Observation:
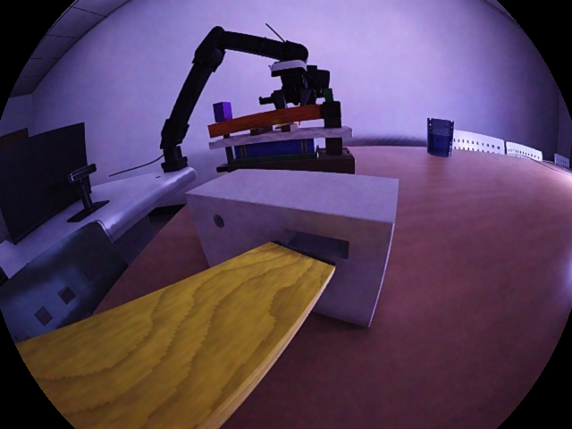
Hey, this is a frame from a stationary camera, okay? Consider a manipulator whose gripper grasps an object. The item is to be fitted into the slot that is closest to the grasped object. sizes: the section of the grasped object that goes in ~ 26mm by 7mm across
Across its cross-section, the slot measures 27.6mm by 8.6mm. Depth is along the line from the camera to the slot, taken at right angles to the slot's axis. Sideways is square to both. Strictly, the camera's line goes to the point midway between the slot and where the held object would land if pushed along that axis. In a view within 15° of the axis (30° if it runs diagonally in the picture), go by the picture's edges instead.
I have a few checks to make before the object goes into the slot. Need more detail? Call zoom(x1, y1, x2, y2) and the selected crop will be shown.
zoom(110, 159, 380, 429)
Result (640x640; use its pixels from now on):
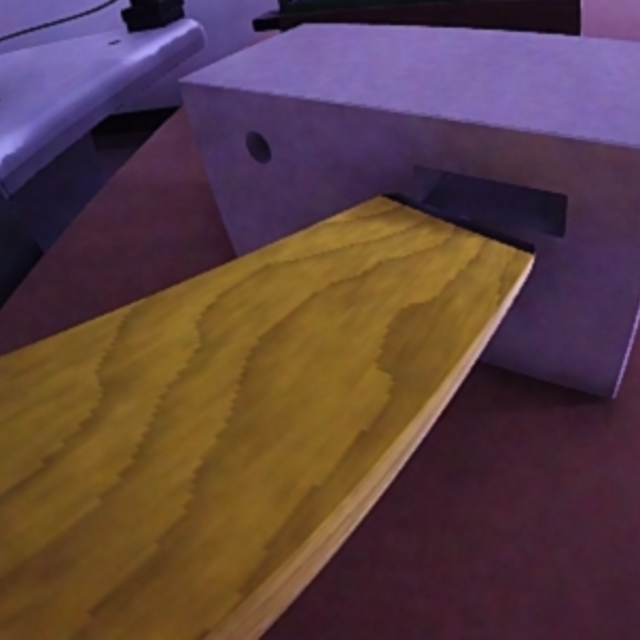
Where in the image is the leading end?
(463, 221)
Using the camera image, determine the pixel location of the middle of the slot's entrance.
(486, 200)
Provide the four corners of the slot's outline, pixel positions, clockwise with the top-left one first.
(412, 164), (567, 194), (564, 238), (417, 204)
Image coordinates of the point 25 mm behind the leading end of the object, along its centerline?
(380, 294)
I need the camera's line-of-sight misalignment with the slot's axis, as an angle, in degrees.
42
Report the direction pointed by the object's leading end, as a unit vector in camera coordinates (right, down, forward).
[0.46, -0.18, 0.87]
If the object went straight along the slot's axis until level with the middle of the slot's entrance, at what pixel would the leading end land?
(481, 198)
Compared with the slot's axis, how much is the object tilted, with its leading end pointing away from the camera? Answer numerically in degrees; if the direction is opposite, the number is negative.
15
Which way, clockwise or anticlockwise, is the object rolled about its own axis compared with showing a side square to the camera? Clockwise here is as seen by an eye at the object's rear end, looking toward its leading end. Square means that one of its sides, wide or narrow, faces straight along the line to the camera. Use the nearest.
anticlockwise
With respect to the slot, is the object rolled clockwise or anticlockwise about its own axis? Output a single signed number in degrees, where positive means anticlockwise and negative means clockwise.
-10
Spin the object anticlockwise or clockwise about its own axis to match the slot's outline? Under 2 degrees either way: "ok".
anticlockwise
